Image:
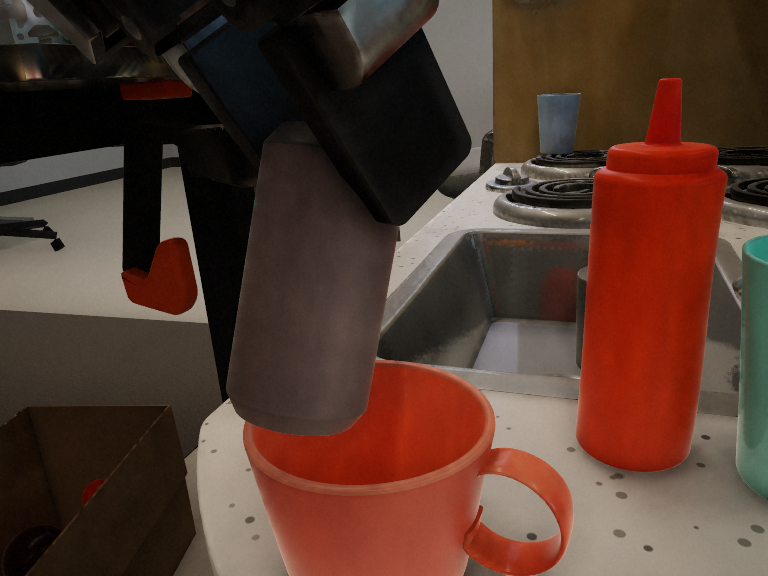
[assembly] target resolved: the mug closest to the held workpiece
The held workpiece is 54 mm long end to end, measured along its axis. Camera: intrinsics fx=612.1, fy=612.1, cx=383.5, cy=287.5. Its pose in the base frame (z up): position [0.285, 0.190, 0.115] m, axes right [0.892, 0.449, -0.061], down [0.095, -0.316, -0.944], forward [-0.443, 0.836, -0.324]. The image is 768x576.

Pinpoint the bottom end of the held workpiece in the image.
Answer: (294, 414)
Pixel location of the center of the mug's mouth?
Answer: (369, 414)
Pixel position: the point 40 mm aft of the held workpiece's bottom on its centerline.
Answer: (328, 211)
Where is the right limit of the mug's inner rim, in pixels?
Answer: (481, 400)
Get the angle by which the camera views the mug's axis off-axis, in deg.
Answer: 60°
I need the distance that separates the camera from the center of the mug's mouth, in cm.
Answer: 14.6 cm
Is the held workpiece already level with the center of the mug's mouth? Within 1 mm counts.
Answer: No
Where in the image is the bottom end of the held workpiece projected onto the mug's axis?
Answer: (365, 364)
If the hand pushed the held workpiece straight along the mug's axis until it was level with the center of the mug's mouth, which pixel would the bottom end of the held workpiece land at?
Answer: (301, 470)
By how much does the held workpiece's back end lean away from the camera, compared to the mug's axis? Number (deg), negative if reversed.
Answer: 12
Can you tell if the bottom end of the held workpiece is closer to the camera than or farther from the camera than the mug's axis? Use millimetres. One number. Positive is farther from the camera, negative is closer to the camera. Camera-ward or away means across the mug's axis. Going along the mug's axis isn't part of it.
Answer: -18.7
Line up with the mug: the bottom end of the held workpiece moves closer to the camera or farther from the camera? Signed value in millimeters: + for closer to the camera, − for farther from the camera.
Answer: -18.7
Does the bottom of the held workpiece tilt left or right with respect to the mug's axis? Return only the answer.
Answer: Left
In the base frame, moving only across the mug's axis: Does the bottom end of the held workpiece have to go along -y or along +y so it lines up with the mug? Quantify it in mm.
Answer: +y, 24.2 mm
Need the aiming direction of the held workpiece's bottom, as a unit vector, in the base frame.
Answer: [-0.10, -0.31, -0.95]
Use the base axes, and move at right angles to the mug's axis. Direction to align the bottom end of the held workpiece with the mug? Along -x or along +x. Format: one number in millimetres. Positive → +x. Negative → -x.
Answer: 2.6
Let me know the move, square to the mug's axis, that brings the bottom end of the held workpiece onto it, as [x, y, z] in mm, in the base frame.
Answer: [2.6, 24.2, 0.0]
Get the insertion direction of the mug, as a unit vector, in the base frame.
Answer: [0.00, 0.00, -1.00]
